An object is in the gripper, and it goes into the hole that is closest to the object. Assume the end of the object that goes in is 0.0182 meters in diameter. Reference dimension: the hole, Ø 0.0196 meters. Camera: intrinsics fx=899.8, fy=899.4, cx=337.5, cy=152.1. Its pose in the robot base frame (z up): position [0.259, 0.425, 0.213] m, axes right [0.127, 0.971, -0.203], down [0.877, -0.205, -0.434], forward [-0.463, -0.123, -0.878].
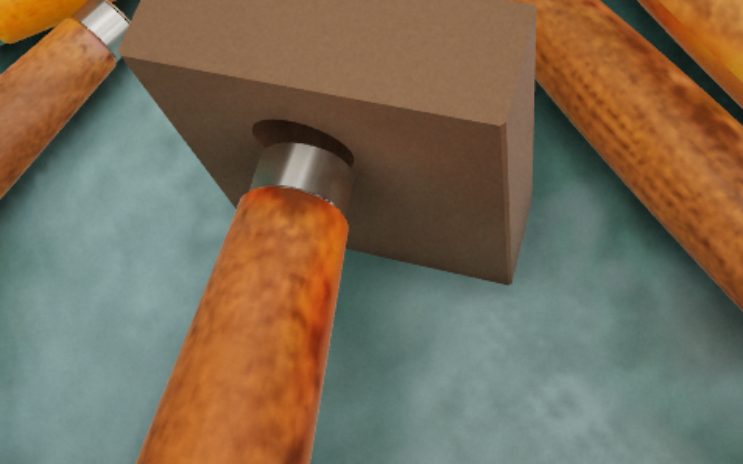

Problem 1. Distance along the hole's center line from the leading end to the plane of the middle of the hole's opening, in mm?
3 mm
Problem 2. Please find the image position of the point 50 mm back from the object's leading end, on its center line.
(232, 437)
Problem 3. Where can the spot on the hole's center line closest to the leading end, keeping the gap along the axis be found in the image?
(298, 159)
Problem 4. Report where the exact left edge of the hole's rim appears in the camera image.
(251, 128)
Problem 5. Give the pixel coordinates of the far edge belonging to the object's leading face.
(301, 182)
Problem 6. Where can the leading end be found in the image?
(309, 161)
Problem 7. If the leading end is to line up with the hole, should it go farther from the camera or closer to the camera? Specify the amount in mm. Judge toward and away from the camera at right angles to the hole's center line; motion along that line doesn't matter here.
farther, 1 mm
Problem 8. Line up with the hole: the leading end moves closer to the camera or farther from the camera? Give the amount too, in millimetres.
farther, 1 mm
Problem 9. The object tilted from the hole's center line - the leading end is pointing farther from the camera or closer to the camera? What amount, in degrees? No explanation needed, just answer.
farther, 8.5°
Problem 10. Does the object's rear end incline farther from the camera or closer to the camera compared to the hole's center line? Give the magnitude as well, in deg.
closer, 8.5°
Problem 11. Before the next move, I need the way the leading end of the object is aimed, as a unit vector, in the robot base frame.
[-0.94, 0.32, -0.12]
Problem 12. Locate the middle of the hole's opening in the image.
(302, 145)
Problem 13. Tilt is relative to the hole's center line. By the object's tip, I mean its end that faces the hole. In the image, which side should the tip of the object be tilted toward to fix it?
Right
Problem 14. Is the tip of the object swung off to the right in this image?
No.
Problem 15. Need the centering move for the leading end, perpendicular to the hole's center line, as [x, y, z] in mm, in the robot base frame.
[-0.9, -1.9, 0.1]
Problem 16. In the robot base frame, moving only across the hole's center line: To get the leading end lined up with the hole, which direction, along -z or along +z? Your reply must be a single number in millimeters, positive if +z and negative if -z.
0
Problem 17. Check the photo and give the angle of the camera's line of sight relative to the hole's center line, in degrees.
68.7°
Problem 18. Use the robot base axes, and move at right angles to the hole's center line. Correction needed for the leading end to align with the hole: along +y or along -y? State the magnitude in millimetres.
-y, 2 mm
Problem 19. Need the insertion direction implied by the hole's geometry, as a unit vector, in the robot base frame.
[-0.91, 0.42, 0.00]
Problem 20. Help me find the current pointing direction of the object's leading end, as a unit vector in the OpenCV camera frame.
[0.22, -0.84, 0.50]
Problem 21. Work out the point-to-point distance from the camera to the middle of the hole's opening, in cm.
16.4 cm
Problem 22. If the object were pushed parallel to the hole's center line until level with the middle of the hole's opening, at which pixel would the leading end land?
(313, 148)
